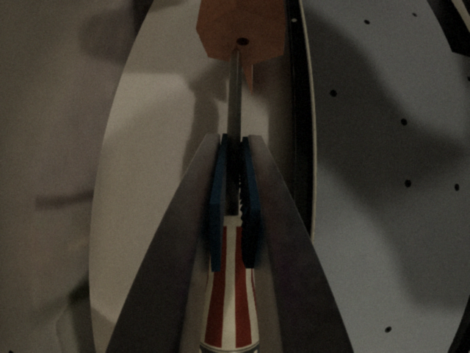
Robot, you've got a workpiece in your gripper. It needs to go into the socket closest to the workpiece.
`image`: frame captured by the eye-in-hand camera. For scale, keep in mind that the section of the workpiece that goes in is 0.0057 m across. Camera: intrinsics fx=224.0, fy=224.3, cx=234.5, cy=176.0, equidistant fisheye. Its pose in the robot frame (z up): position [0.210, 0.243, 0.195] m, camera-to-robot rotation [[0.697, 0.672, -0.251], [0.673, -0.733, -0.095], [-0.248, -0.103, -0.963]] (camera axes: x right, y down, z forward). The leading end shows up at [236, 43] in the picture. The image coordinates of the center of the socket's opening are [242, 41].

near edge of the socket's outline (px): [242, 37]
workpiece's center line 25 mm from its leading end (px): [235, 87]
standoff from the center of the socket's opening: 3 mm
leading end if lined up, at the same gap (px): [242, 46]
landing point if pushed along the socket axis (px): [236, 39]

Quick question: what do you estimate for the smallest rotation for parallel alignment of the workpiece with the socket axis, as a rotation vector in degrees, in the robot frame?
[0, 0, 0]

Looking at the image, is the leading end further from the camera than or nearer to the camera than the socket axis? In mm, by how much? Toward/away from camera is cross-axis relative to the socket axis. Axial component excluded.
2 mm nearer

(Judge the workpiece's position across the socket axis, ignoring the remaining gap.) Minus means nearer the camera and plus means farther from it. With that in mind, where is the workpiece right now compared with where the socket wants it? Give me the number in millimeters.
-2 mm

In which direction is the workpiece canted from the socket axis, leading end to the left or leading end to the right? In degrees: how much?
0°

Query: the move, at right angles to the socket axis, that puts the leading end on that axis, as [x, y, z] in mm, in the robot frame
[1.7, 1.5, -2.6]

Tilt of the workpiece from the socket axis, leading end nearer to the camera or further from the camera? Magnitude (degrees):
0°
